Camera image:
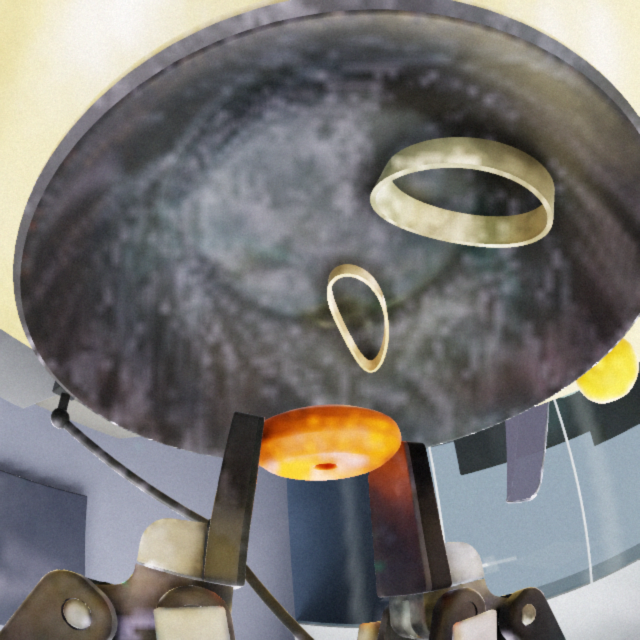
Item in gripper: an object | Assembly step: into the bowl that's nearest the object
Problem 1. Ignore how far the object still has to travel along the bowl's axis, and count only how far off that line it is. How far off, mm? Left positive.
12.5 mm

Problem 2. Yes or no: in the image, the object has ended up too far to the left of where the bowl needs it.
Yes

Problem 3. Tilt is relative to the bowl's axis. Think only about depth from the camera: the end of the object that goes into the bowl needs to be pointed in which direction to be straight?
Toward the camera

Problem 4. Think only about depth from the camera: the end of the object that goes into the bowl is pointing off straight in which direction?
Away from the camera
